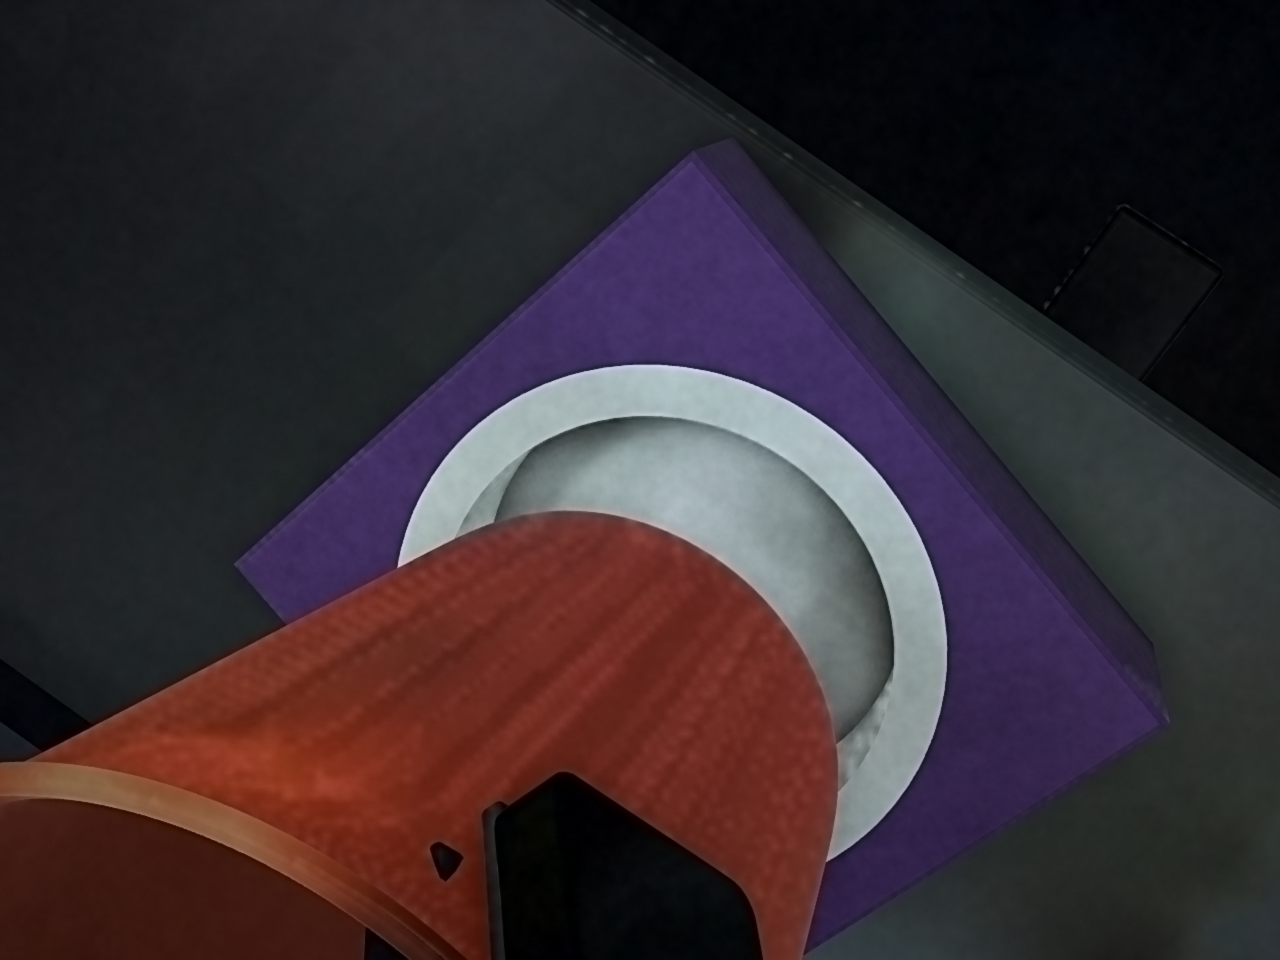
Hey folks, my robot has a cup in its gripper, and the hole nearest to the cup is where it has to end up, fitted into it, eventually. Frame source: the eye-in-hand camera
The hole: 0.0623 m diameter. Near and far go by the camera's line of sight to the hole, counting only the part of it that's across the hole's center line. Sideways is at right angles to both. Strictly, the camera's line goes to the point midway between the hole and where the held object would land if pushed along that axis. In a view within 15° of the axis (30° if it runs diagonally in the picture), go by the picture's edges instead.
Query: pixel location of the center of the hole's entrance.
(659, 642)
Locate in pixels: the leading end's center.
(608, 728)
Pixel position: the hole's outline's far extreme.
(555, 814)
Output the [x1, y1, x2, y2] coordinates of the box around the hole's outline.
[439, 417, 892, 852]
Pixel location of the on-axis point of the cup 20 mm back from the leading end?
(539, 815)
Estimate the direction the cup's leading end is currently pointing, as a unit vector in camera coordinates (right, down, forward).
[0.35, -0.33, 0.88]
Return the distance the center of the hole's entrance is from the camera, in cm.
20.7 cm
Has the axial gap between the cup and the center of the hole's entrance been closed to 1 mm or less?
no
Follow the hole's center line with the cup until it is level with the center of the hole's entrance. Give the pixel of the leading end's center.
(656, 649)
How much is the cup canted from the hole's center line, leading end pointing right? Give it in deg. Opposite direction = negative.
4.3
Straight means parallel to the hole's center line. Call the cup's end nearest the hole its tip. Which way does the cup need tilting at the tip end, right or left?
Left
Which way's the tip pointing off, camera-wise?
Toward the camera.
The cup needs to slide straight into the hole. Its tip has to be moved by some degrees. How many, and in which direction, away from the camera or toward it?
7.2 degrees, away from the camera.
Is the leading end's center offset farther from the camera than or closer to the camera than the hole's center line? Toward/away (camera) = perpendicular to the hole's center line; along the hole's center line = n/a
farther
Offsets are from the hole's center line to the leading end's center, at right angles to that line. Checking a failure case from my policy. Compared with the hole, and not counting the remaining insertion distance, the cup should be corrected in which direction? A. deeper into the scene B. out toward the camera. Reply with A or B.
B
